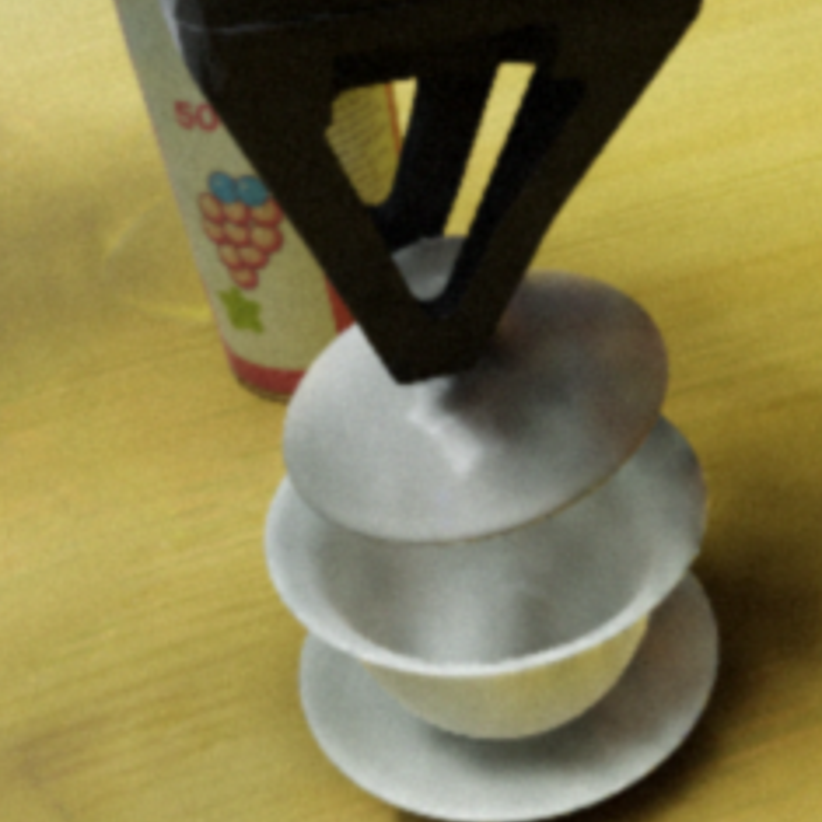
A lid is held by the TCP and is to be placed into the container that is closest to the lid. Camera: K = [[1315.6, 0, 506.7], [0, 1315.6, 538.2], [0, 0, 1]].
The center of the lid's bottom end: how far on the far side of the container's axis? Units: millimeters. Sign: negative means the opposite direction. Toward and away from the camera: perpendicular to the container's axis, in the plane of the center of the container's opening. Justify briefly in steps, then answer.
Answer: Bottom at (472, 399), container at (484, 504)
Gap along the axis ≈ 22.3 mm
Pushed straight in, it lands at (486, 488)
Its miss has a component of 15.6 px away from the camera
Scale that way ≈ 3.33 px/mm
Offset = 15.6 / 3.33 = 4.7 mm
Answer: 4.7
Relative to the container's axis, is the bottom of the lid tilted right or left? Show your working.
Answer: Bottom at (472, 399)
20 mm back along its center line: (444, 317)
If it were straight, that would be at (458, 311)
The difference has a component of 15.0 px left
At about 5.63 px/mm, that's 15.0 / 5.63 = 2.7 mm
Its top leans asin(2.7 / 20) = 8° that way, so its bottom points right
Answer: right
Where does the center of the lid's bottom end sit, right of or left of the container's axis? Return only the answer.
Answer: right
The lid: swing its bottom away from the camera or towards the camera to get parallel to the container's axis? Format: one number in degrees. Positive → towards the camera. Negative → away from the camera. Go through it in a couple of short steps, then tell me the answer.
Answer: If it were straight, the lid would be seen about 53° from end-on
It's seen about 51° from end-on
Its top leans 53 - 51 = 2° towards the camera, so its bottom points away from the camera
Answer: 2
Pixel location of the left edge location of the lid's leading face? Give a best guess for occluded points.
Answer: (284, 450)
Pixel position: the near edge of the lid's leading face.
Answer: (497, 540)
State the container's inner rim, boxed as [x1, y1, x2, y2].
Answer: [282, 377, 694, 662]
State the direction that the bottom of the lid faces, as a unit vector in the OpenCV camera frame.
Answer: [0.23, 0.66, 0.72]
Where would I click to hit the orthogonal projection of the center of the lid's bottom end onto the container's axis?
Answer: (469, 415)
